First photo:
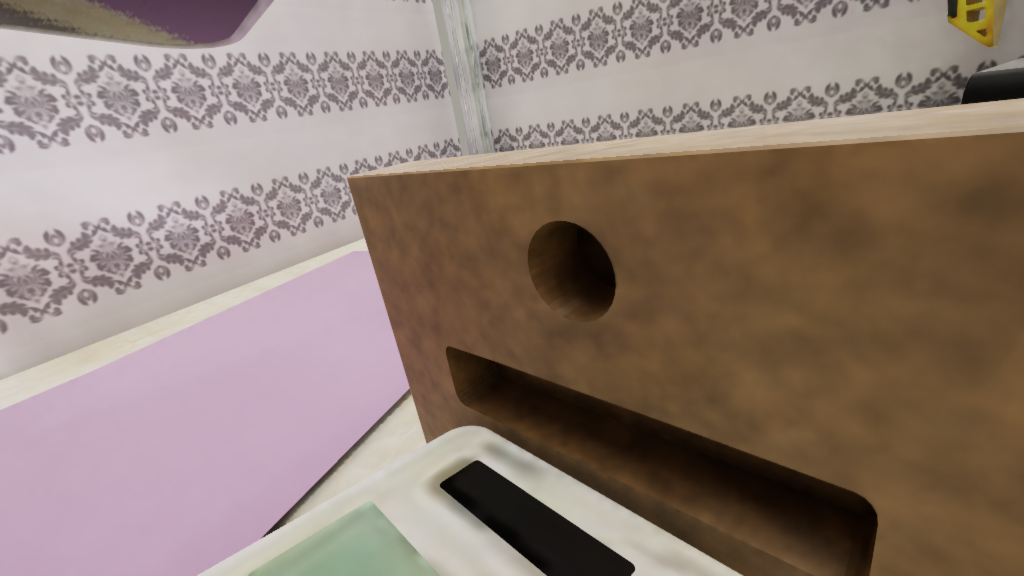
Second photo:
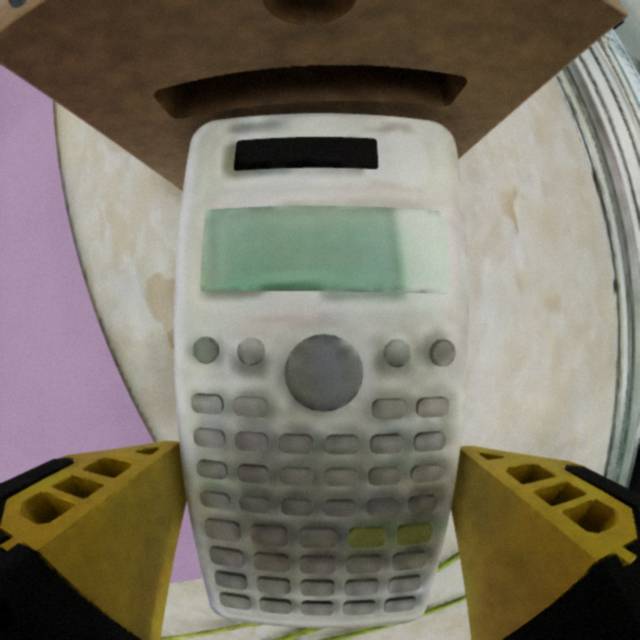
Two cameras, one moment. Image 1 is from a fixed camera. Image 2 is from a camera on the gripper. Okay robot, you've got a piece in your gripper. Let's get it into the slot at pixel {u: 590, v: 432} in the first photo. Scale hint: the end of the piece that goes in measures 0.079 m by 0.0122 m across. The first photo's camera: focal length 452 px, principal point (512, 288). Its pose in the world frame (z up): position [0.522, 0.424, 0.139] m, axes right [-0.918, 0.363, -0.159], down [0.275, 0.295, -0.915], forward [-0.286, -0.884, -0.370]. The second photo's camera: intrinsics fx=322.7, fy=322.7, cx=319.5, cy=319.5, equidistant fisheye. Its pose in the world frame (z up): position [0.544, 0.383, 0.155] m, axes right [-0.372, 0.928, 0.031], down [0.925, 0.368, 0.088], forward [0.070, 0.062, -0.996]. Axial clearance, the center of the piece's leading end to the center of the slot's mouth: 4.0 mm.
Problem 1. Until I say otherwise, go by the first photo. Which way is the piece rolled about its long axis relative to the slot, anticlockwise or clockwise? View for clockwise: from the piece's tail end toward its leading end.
anticlockwise
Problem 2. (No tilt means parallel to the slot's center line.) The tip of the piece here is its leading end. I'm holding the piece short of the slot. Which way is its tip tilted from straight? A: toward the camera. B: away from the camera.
B
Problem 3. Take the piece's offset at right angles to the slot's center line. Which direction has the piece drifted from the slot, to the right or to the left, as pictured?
It has drifted to the right.
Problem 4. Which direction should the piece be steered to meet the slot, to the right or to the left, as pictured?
It should be steered to the left.
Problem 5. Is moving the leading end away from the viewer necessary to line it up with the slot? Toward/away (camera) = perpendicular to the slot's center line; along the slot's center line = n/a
no
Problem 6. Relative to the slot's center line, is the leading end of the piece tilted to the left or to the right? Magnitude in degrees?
right, 6.1°
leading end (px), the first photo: (599, 511)
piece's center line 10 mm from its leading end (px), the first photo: (564, 544)
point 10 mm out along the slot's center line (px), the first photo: (557, 465)
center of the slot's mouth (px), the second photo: (311, 84)
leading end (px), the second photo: (322, 121)
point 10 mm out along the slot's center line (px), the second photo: (313, 114)
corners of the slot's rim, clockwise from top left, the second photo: (149, 91), (471, 77), (448, 107), (173, 120)
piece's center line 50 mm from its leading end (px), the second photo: (321, 282)
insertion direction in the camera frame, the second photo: [-0.05, -0.99, -0.09]
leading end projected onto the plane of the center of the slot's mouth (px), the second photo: (322, 110)
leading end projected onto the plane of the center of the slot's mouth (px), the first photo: (611, 497)
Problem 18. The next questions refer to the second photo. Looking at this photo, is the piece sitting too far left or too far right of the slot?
It's sitting too far right.
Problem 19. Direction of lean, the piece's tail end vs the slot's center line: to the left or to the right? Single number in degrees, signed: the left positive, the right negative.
3.6
